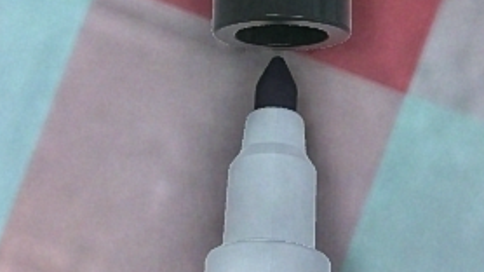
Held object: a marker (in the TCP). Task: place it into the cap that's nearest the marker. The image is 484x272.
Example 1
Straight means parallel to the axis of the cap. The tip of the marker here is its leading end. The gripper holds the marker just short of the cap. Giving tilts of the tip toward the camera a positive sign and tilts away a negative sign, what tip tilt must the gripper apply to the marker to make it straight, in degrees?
+16°
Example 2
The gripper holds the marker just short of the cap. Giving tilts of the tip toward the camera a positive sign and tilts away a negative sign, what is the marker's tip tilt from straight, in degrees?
-16°
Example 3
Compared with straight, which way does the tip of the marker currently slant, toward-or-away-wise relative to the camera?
Away from the camera
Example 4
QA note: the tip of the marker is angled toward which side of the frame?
Right
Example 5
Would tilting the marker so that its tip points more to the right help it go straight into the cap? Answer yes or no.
no
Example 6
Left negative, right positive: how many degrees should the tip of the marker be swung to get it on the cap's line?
-2°
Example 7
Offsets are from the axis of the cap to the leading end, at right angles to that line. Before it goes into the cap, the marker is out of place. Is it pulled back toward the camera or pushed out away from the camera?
Pushed out
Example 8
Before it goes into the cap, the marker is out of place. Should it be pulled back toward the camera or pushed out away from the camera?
Pulled back
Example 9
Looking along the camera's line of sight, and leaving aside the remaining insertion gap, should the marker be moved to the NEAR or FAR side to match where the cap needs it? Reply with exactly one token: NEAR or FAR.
NEAR
